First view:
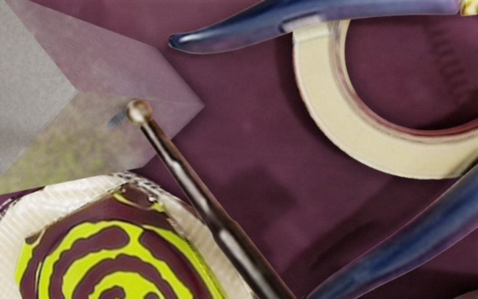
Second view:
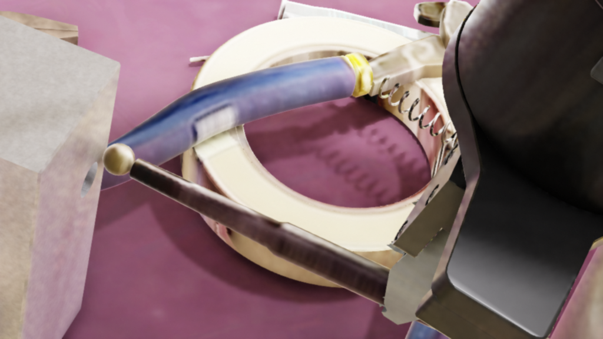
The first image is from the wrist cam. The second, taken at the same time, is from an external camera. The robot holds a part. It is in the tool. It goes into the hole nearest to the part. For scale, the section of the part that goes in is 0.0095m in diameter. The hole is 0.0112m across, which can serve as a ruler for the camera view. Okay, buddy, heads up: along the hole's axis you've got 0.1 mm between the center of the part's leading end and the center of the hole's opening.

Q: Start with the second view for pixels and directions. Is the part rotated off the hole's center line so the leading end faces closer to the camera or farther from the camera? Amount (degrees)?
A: 1.1° farther
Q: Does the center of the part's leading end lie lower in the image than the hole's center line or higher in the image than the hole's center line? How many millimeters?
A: 9 mm higher
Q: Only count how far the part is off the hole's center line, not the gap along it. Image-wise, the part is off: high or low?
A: High
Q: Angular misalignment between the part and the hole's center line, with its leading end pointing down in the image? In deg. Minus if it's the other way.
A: -3.4
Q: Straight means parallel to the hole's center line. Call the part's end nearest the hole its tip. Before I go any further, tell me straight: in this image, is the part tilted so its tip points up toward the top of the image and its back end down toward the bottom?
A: Yes
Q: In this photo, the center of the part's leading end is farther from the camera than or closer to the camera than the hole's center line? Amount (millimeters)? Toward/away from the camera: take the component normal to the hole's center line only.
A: 4 mm farther
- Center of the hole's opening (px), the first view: [118, 119]
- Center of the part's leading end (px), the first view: [131, 102]
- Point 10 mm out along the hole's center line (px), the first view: [134, 139]
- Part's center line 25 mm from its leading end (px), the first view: [171, 155]
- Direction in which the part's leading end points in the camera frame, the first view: [-0.61, -0.79, 0.10]
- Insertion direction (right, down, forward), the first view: [-0.64, -0.75, 0.14]
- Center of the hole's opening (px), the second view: [89, 179]
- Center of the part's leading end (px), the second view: [104, 152]
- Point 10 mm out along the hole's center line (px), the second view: [120, 192]
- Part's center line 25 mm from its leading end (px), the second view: [179, 188]
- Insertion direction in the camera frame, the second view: [-0.92, -0.37, 0.11]
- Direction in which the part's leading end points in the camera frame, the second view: [-0.90, -0.42, 0.13]
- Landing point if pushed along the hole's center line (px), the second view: [104, 152]
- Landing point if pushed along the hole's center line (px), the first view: [131, 101]
